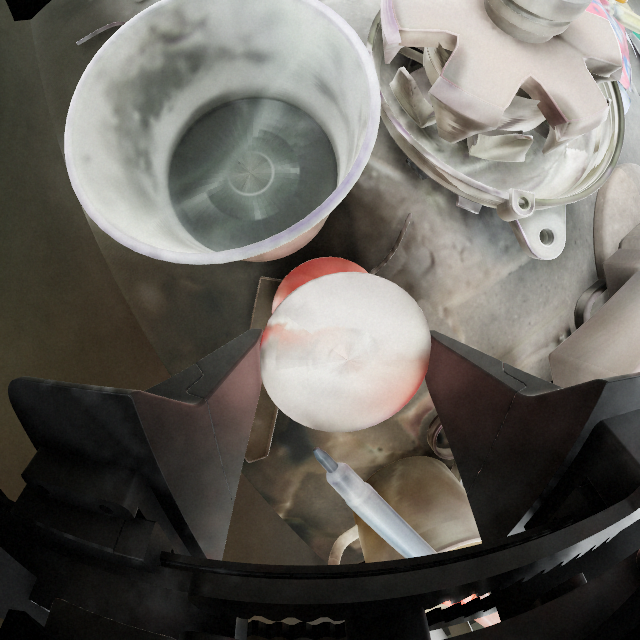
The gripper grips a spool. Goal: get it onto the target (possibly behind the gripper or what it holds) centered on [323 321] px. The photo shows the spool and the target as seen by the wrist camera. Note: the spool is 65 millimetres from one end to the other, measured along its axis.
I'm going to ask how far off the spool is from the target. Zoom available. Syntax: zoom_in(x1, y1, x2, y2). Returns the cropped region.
zoom_in(160, 160, 460, 460)
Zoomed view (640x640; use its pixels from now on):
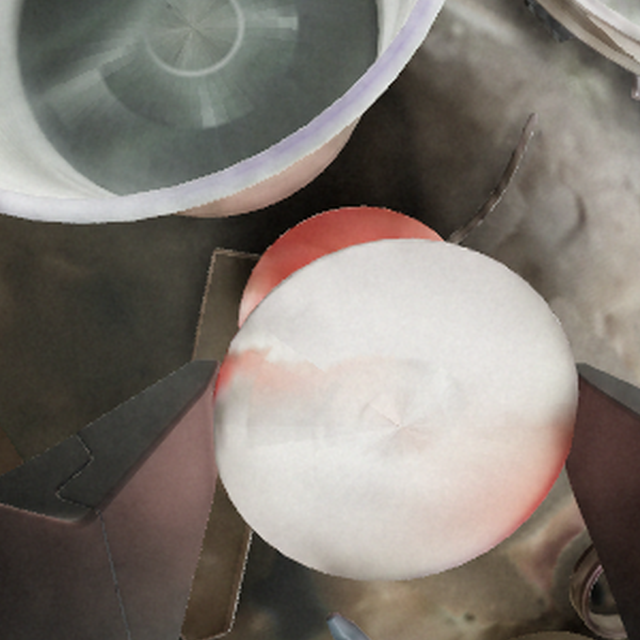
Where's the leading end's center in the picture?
(357, 323)
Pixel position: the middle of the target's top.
(349, 344)
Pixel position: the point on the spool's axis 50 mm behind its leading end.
(382, 393)
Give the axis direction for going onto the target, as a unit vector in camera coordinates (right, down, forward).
[-0.08, -0.17, 0.98]
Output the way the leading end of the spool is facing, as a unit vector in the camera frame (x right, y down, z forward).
[-0.06, -0.26, 0.96]
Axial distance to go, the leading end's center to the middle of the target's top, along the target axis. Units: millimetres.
Can't tell exactly when looking along the axis: roughly 0 to 18 mm. A look from the side would help.
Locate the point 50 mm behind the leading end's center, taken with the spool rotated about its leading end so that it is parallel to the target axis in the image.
(387, 366)
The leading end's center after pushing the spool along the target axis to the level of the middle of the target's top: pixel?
(354, 318)
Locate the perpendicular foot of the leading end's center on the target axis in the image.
(352, 350)
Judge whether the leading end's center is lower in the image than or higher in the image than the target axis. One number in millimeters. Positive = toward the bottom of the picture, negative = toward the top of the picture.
-6.7
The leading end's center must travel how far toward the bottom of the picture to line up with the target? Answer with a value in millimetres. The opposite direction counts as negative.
6.7
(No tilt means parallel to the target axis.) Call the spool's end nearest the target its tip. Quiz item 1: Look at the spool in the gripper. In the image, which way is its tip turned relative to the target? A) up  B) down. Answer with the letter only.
A
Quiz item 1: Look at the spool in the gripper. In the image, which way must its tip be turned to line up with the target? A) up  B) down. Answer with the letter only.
B
